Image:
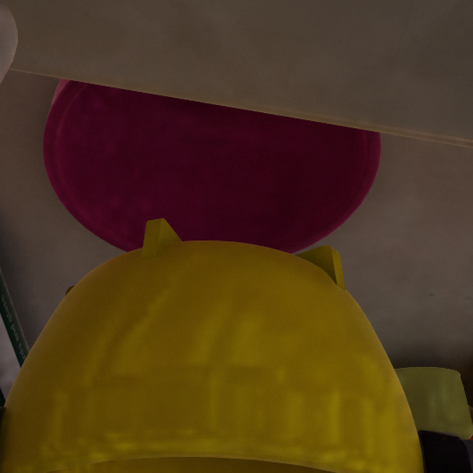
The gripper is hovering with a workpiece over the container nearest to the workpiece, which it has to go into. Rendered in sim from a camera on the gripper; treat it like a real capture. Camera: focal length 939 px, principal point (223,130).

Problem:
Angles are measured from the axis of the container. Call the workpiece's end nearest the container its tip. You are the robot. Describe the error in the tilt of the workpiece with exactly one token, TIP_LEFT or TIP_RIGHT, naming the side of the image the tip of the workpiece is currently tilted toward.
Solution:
TIP_RIGHT
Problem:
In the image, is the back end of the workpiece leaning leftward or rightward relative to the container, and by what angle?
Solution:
Leftward, 1.6°
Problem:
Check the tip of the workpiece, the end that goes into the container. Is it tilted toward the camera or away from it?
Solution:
Toward the camera
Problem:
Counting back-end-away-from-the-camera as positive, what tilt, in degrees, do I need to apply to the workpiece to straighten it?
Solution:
-9.9 degrees
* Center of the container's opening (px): (212,164)
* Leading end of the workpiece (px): (212,288)
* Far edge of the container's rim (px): (212,263)
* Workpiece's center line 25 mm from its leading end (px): (207,452)
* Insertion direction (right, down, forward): [-0.01, -0.69, 0.73]
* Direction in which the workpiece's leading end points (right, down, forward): [0.02, -0.80, 0.60]
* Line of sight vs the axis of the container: 45.3 degrees
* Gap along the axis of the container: 27.0 mm
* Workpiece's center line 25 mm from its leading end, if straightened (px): (212,439)
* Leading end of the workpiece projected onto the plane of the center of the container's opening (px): (212,163)
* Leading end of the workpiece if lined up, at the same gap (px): (212,289)
